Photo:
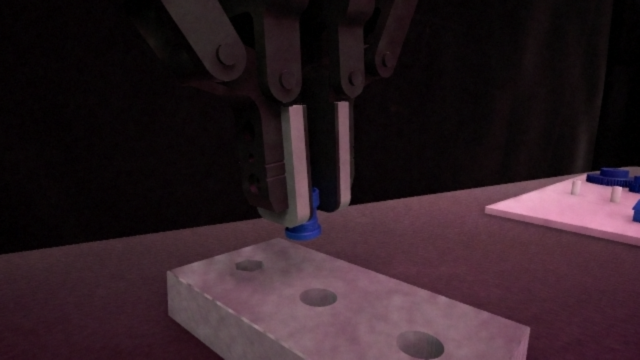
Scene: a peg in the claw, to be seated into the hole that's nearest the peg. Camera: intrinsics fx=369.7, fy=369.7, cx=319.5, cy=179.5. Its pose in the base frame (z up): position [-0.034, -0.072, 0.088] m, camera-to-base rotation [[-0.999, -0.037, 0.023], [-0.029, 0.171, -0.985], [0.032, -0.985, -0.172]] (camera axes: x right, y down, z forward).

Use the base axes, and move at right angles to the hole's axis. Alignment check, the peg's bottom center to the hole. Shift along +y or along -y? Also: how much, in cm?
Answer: -y, 0.31 cm

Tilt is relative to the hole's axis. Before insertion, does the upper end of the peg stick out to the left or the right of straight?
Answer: left

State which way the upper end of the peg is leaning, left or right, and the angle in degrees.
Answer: Left, 5 degrees

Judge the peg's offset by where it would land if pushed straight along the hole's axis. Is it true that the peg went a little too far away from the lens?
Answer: No

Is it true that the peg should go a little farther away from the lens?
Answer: Yes

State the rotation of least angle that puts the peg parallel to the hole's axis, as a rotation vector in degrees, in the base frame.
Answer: [4, -5, 0]

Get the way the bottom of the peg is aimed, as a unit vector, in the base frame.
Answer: [-0.09, -0.07, -0.99]

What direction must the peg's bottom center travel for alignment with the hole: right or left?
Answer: right

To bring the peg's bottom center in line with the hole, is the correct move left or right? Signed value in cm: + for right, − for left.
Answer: 0.61

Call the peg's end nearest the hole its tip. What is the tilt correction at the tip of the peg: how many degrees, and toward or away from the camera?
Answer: 4° toward the camera

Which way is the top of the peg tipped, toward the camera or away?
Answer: toward

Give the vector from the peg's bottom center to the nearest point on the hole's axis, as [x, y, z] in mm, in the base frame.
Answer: [-6.0, -3.1, 0.0]

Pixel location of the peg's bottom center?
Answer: (303, 233)

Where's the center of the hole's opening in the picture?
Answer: (318, 297)

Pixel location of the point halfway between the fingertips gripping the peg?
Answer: (303, 191)

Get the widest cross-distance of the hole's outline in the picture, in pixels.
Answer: 38 px

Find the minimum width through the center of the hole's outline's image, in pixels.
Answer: 19 px

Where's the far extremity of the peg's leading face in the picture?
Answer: (303, 227)

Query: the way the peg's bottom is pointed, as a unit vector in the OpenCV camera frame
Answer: [0.06, 0.97, 0.24]

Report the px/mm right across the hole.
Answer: 2.7

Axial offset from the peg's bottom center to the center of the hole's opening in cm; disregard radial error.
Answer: 2.56 cm

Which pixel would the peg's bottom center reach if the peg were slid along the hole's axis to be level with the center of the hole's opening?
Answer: (301, 300)
